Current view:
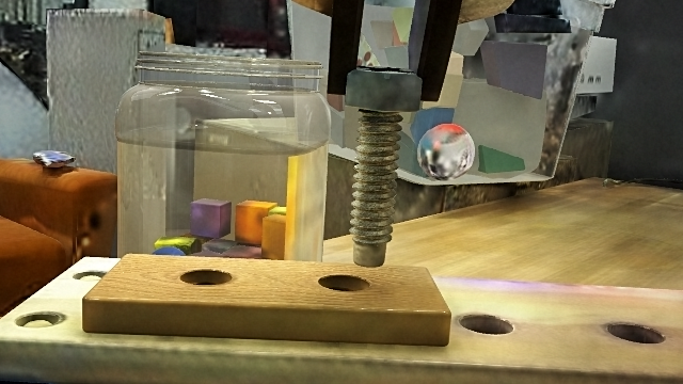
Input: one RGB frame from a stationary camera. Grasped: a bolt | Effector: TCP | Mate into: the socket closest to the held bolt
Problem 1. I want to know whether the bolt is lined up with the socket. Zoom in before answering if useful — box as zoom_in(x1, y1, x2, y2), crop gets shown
zoom_in(250, 100, 480, 330)
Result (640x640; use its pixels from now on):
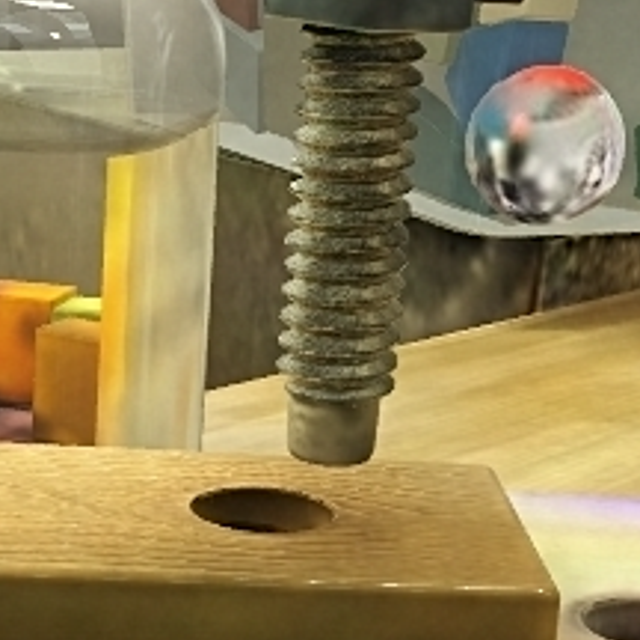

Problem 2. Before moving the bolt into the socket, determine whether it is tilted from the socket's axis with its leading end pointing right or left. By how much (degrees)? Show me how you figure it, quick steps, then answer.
Leading end at (329, 454)
30 mm back along its center line: (355, 144)
If it were straight, that would be at (349, 140)
The difference has a component of 5.7 px right
At about 10.87 px/mm, that's 5.7 / 10.87 = 0.5 mm
Its tail end leans asin(0.5 / 30) = 1° that way, so its leading end points left
Answer: 1 deg left

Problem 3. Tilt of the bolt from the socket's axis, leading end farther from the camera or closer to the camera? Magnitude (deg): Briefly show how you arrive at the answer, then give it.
If it were straight, the bolt would be seen about 74° from end-on
It's seen about 70° from end-on
Its tail end leans 74 - 70 = 4° closer to the camera, so its leading end points farther from the camera
Answer: 4 deg farther

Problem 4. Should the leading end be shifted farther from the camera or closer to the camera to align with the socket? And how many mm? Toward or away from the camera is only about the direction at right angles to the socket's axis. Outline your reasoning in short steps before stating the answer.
Leading end at (329, 454), socket at (263, 509)
Gap along the axis ≈ 5.6 mm
Pushed straight in, it lands at (326, 510)
Its miss has a component of 2.3 px farther from the camera
Scale that way ≈ 3.16 px/mm
Offset = 2.3 / 3.16 = 0.7 mm
Answer: 0.7 mm closer

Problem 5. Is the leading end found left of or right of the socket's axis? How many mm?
6.0 mm right

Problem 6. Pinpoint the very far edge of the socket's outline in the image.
(265, 488)

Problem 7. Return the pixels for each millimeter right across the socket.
10.5

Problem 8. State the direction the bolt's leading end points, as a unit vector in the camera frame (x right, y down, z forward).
[-0.07, 0.97, 0.25]
